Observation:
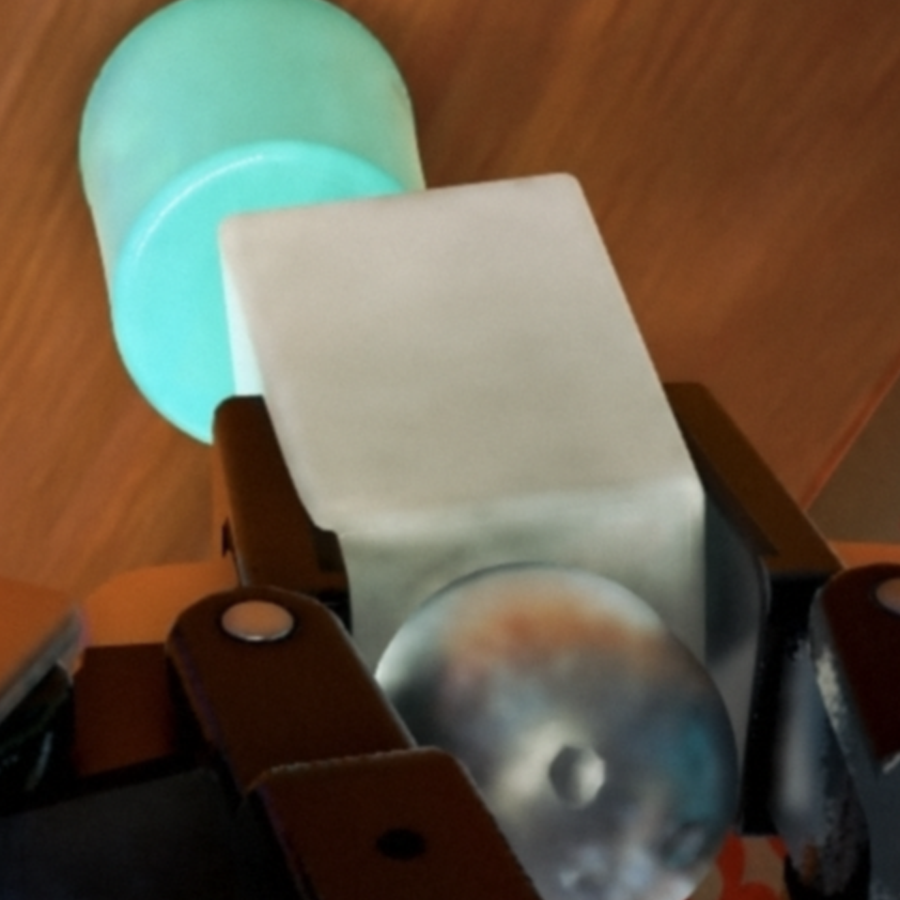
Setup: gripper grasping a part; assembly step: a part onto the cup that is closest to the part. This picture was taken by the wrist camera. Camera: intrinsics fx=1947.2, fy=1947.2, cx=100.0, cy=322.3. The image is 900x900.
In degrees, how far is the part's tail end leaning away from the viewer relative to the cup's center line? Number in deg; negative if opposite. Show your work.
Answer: If it were straight, the part would be seen about 23° from end-on
It's seen about 27° from end-on
Its tail end leans 27 - 23 = 4° away from the viewer, so its leading end points toward the viewer
So: 4

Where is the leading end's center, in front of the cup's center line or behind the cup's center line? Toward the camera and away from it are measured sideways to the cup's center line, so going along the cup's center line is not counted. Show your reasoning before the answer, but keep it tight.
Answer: Leading end at (406, 351), cup at (281, 308)
Gap along the axis ≈ 25.5 mm
Pushed straight on, it lands at (375, 268)
Its miss has a component of 12.1 px toward the viewer
Scale that way ≈ 8.2 px/mm
Offset = 12.1 / 8.2 = 1.5 mm
So: in front

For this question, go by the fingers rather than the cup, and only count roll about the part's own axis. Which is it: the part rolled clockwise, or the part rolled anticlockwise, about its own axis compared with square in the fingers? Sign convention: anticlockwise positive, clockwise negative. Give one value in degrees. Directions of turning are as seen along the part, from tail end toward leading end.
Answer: 6

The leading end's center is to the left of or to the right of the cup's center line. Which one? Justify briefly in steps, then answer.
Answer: Leading end at (406, 351), cup at (281, 308)
Gap along the axis ≈ 25.5 mm
Pushed straight on, it lands at (375, 268)
Its miss has a component of 101.5 px to the right
Scale that way ≈ 8.83 px/mm
Offset = 101.5 / 8.83 = 11.5 mm
So: right

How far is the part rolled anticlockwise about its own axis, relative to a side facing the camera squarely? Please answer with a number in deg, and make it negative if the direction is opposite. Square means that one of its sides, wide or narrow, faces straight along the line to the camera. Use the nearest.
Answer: -13

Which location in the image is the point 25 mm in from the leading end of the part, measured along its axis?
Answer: (447, 470)

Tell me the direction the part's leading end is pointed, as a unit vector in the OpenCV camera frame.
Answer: [0.00, -0.41, 0.91]

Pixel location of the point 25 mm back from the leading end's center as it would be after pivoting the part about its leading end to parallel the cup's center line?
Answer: (445, 454)

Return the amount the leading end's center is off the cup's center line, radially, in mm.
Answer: 11.6
